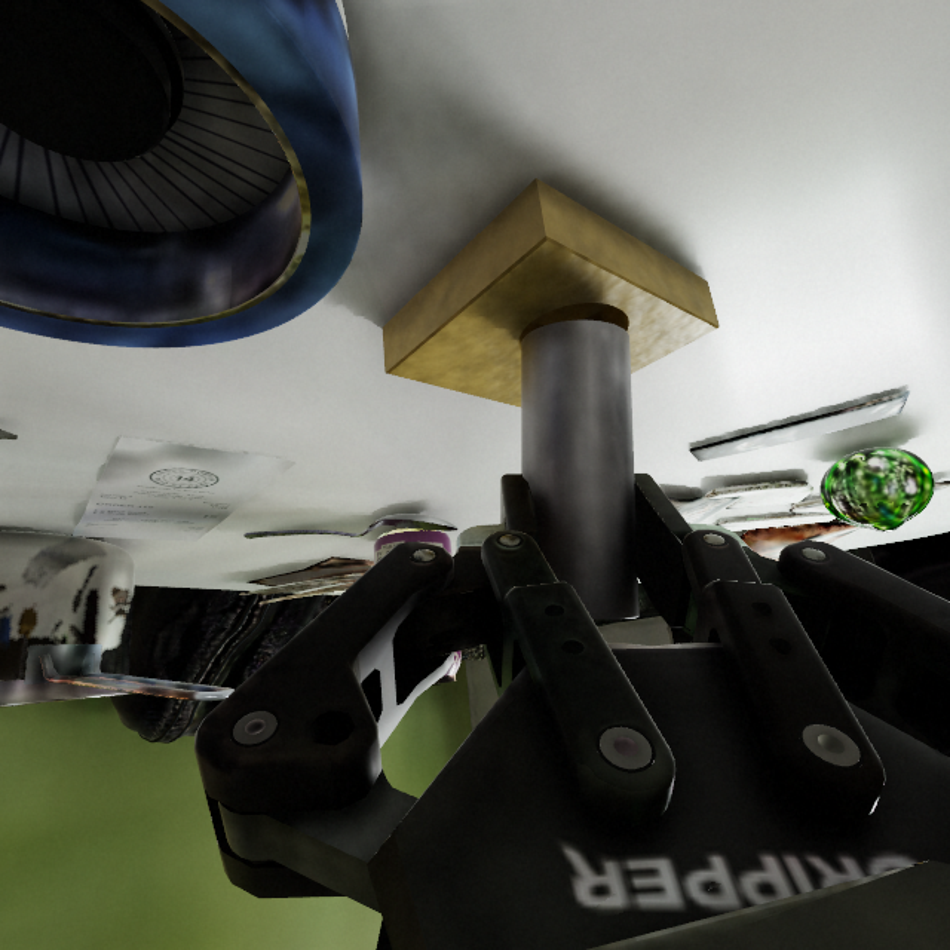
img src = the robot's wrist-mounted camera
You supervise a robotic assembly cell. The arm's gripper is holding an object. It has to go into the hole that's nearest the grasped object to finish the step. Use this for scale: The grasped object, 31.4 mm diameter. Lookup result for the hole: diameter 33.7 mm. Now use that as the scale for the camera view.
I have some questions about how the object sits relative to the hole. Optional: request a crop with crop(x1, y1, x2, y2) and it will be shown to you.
crop(370, 210, 840, 680)
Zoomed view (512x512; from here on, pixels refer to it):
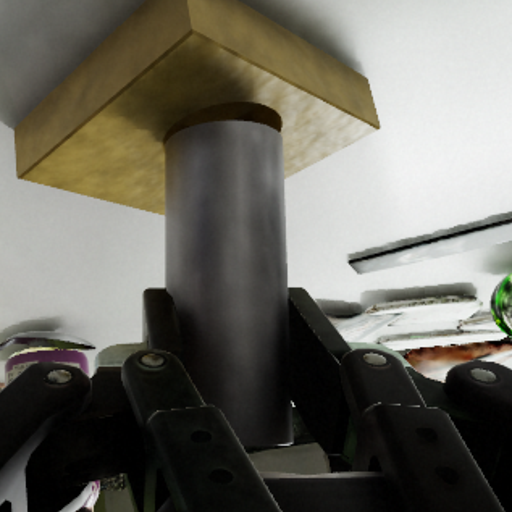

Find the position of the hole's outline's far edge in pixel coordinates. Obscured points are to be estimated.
x=226, y=164

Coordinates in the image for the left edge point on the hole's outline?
x=162, y=150

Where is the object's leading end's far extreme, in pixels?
x=227, y=166

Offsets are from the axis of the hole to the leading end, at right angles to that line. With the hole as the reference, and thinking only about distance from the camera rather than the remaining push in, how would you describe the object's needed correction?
Further from the camera

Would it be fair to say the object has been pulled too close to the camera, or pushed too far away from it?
pulled

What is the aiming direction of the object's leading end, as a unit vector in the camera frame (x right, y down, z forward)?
[0.01, -0.98, 0.18]

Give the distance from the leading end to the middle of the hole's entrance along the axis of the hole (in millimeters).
5.7 mm

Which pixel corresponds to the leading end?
x=223, y=145

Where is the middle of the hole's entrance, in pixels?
x=221, y=137

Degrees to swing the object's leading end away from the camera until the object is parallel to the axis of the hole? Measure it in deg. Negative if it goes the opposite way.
6

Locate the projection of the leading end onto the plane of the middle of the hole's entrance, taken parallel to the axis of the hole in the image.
x=219, y=127

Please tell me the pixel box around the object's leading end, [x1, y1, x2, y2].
[165, 120, 282, 167]
